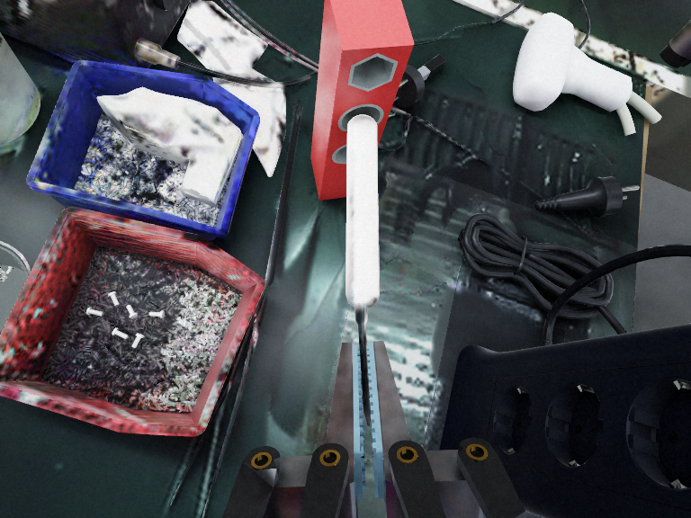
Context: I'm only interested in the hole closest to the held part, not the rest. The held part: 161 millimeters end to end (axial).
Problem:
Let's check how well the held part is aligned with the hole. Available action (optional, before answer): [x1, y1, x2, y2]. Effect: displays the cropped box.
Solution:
[320, 80, 460, 220]
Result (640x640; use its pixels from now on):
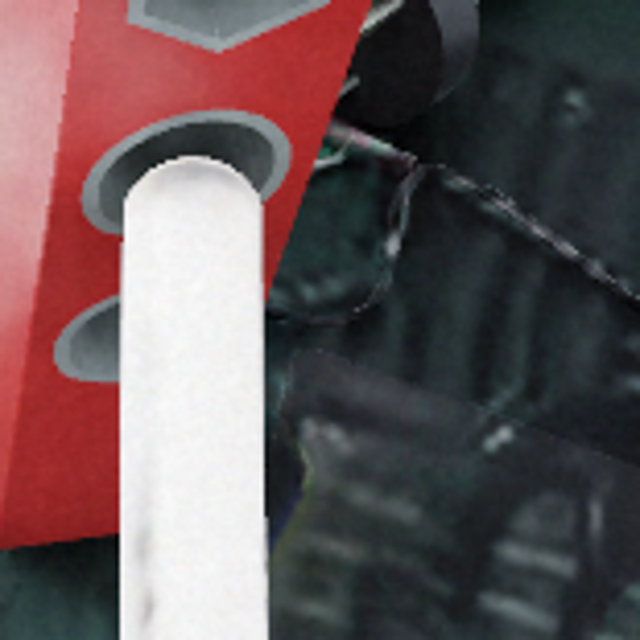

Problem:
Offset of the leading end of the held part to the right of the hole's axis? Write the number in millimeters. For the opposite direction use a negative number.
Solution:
0.4
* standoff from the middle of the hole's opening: 2.7 mm
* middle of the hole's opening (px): (185, 179)
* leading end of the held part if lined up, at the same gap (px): (189, 197)
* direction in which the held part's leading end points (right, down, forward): [0.00, -0.94, 0.34]

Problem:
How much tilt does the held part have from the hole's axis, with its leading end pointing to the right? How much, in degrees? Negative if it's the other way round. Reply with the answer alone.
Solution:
11
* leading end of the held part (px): (191, 190)

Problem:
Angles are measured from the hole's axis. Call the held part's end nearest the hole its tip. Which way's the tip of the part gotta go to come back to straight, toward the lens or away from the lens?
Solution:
Toward

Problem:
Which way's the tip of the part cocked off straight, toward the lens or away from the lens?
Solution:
Away
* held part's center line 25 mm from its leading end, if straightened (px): (235, 366)
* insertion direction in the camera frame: [-0.20, -0.94, 0.28]
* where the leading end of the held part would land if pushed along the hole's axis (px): (186, 171)
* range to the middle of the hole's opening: 26.1 cm
